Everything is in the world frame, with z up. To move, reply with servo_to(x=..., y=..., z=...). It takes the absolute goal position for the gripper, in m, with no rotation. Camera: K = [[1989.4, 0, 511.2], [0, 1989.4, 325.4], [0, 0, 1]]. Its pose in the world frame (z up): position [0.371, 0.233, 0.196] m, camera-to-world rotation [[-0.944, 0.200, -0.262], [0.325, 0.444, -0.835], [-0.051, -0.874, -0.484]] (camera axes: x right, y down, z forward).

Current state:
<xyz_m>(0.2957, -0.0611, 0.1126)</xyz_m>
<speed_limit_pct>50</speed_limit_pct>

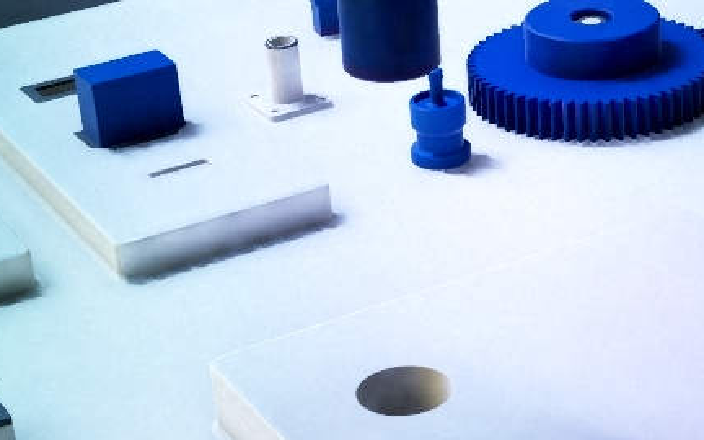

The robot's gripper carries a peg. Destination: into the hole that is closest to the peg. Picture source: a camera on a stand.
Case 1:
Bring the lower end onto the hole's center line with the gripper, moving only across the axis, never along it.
servo_to(x=0.2993, y=-0.0575, z=0.1126)

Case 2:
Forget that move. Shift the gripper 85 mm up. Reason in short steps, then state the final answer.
Now at (0.2957, -0.0611, 0.1126)
Move by (0.0000, 0.0000, 0.0850)
x: 0.2957 + 0.0000 = 0.2957
y: -0.0611 + 0.0000 = -0.0611
z: 0.1126 + 0.0850 = 0.1976
Final answer: servo_to(x=0.2957, y=-0.0611, z=0.1976)
